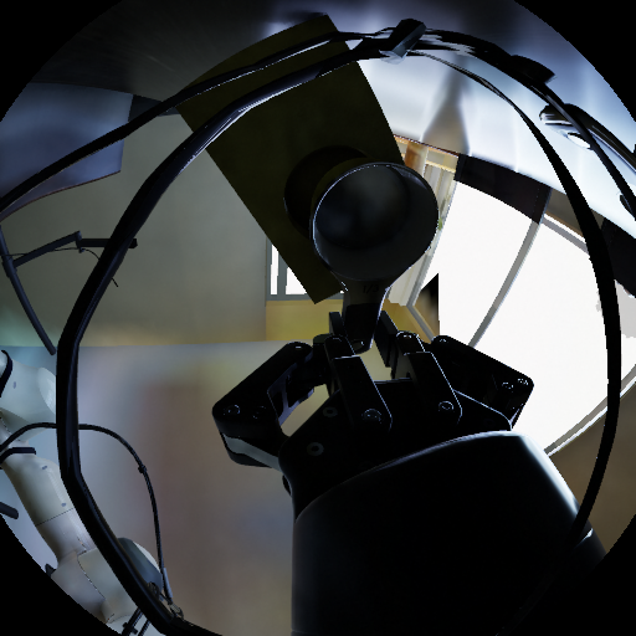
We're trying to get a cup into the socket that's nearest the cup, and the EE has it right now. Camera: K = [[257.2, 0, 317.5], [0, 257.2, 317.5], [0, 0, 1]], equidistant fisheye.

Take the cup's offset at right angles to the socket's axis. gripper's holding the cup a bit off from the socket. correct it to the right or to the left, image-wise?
to the left
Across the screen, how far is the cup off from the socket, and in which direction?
10.8 mm to the right
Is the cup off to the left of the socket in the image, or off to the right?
It's off to the right.
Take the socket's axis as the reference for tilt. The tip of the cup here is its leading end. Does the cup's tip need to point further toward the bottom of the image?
Yes
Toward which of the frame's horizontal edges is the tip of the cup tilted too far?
Toward the top edge
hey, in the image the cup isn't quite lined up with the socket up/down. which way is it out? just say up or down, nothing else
down
